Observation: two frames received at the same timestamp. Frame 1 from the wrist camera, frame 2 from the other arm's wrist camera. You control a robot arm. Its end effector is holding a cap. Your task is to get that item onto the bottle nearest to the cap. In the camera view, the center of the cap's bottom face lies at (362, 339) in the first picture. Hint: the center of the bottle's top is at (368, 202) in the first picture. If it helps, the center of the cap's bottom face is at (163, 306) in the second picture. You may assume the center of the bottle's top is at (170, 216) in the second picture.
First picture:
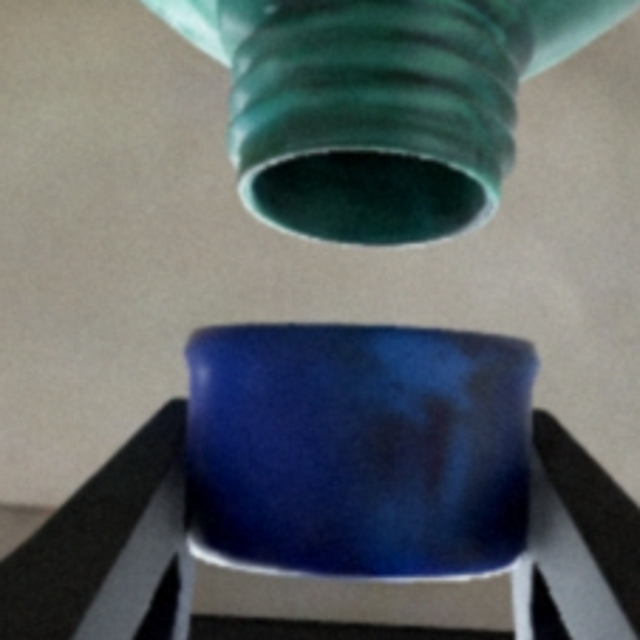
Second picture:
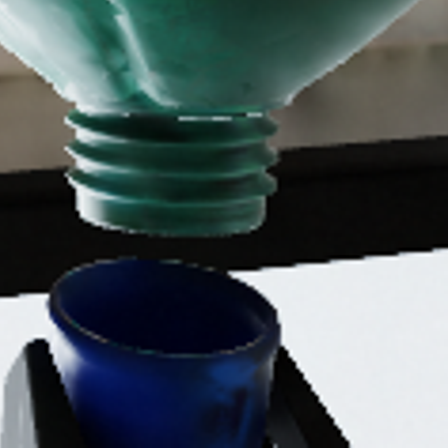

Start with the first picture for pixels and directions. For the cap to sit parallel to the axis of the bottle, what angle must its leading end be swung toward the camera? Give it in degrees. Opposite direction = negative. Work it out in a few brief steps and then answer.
If it were straight, the cap would be seen about 74° from end-on
It's seen about 86° from end-on
Its back end leans 86 - 74 = 12° away from the camera, so its leading end points toward the camera
Answer: -12
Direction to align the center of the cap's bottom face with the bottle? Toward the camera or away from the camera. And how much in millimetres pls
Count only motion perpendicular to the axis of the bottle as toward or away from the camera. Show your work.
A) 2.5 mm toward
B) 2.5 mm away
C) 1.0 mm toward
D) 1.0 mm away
The first picture: leading end at (362, 339), bottle at (368, 202)
The second picture: leading end at (163, 306), bottle at (170, 216)
Let g be the gap along the axis, d the offset away from the first picture's camera, and s the offset to the right in the first picture
s ≈ 0.1 mm
In the first picture it looks 13.7 mm out along the axis: 0.92 g + 0.39 d = 13.7
In the second picture it looks 13.1 mm out along the axis: 0.98 g - 0.19 d - 0.07 s = 13.1
Solving: g = 13.9 mm, d = 2.5 mm
Answer: A
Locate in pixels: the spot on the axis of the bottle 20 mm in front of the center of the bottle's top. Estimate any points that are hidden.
(358, 396)
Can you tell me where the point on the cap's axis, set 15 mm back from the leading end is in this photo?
(357, 499)
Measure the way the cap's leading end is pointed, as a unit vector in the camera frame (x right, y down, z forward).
[0.04, -0.96, 0.28]
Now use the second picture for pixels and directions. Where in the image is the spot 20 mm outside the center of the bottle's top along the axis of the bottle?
(168, 353)
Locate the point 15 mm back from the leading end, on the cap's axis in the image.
(156, 401)
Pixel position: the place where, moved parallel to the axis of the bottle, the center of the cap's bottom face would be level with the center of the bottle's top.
(165, 212)
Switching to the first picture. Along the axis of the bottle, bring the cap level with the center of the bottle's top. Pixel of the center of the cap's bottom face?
(369, 211)
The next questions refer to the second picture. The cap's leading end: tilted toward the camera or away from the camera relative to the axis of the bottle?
toward
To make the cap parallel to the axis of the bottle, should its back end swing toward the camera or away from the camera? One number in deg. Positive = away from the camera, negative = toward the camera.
-11
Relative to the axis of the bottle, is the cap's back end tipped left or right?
left
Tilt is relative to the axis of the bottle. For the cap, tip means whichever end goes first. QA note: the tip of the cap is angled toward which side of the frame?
Right
